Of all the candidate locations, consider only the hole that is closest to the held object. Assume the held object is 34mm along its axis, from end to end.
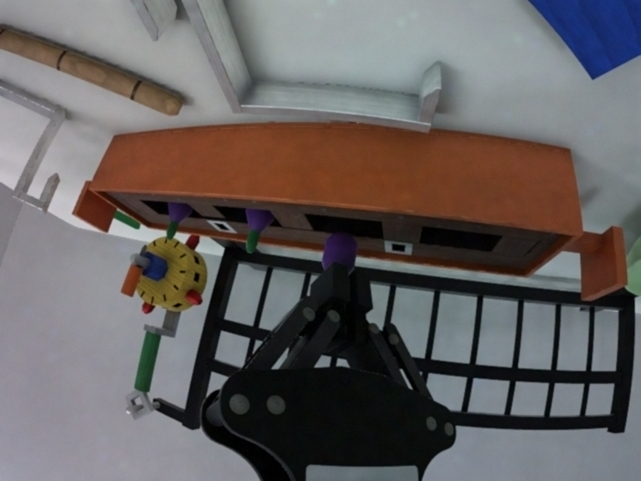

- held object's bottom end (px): (343, 237)
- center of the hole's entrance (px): (344, 227)
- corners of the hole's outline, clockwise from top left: (301, 213), (382, 221), (384, 240), (312, 231)
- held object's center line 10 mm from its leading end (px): (339, 256)
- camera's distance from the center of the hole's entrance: 15.3 cm
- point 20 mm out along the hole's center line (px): (336, 267)
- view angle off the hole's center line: 68°
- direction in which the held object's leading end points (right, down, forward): [0.20, -0.88, 0.43]
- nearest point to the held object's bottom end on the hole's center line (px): (342, 234)
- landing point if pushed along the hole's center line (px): (344, 229)
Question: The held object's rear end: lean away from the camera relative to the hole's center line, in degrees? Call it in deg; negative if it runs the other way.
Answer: -7
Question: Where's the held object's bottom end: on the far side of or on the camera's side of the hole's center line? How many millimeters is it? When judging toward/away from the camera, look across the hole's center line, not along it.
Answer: far side, 3.1 mm
